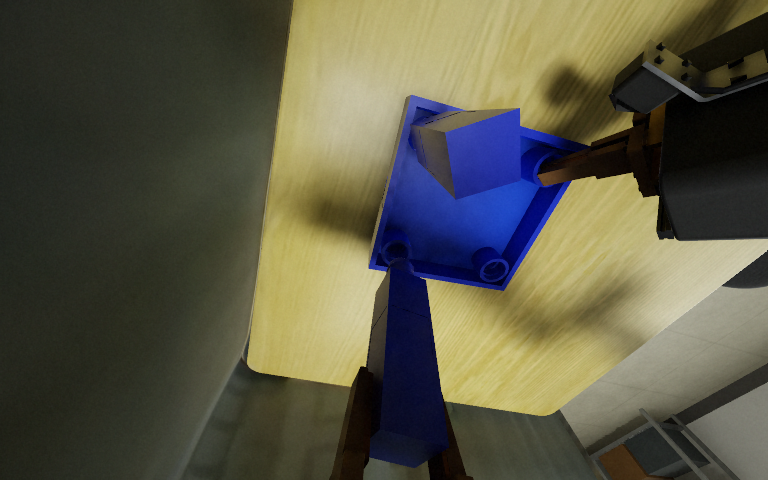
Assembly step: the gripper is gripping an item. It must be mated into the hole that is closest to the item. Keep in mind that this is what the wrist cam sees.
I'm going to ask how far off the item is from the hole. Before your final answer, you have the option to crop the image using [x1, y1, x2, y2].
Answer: [310, 190, 500, 380]
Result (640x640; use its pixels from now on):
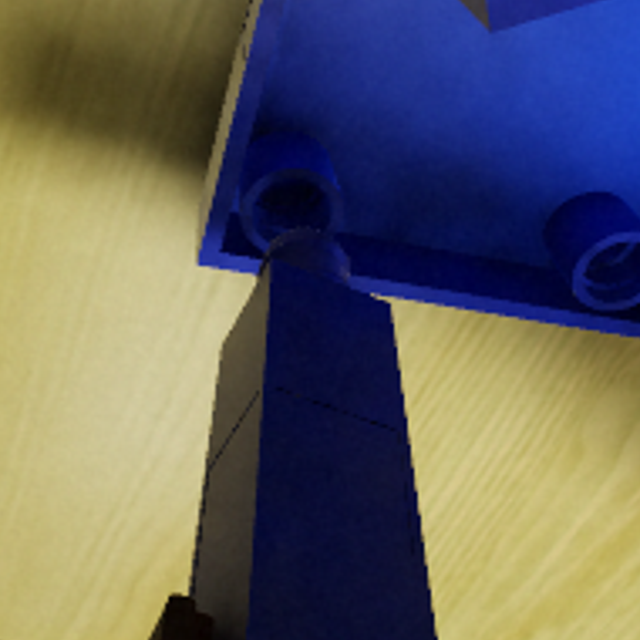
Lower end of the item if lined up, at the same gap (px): [304, 284]
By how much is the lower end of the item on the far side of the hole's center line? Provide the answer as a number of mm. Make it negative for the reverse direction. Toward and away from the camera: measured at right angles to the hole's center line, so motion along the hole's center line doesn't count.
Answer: -8.0
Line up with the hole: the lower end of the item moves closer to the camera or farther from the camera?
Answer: Farther
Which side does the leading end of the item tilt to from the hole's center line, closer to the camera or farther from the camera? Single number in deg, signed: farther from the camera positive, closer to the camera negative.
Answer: -1.4
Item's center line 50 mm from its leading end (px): [303, 410]
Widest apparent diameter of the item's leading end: 78 px
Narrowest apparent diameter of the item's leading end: 63 px
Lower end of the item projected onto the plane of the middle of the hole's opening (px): [291, 191]
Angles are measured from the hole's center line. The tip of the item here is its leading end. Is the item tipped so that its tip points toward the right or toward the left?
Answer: Its tip points toward the right.
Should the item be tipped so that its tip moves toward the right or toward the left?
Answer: Its tip should move toward the left.
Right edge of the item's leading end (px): [343, 254]
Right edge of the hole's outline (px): [332, 206]
